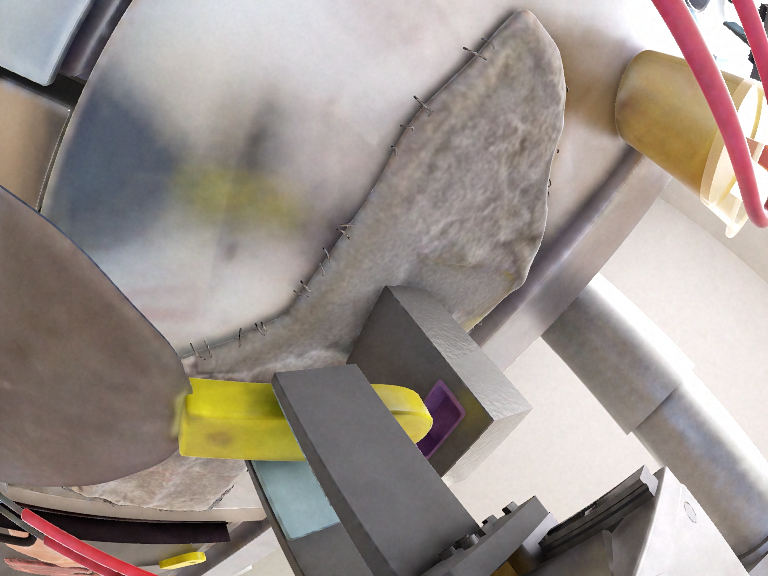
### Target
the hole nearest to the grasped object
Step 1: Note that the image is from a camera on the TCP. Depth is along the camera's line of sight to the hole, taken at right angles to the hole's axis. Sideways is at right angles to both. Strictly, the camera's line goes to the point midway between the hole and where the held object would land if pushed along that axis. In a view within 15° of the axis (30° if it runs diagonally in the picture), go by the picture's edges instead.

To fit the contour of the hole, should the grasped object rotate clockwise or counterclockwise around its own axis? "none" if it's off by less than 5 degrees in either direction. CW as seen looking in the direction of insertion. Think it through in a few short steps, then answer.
Across its leading end, its midline runs from (414, 409) to (427, 434)
Matched to the hole, that would run from (413, 409) to (428, 434)
So it's rolled about 1° clockwise
=> none
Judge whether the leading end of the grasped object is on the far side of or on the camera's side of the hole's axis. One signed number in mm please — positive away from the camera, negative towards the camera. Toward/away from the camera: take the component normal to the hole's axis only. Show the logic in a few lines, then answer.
Leading end at (420, 421), hole at (432, 422)
Gap along the axis ≈ 13.1 mm
Pushed straight in, it lands at (442, 417)
Its miss has a component of 11.0 px towards the camera
Scale that way ≈ 1.55 px/mm
Offset = 11.0 / 1.55 = 7.1 mm
=> -7.1
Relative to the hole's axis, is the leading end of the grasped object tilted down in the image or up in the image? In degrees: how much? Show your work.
Leading end at (420, 421)
50 mm back along its center line: (312, 424)
If it were straight, that would be at (312, 439)
The difference has a component of 15.0 px up in the image
At about 2.85 px/mm, that's 15.0 / 2.85 = 5.3 mm
Its rear end leans asin(5.3 / 50) = 6° that way, so its leading end points down in the image
=> down, 6 degrees
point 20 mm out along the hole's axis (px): (398, 429)
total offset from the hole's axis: 7.2 mm
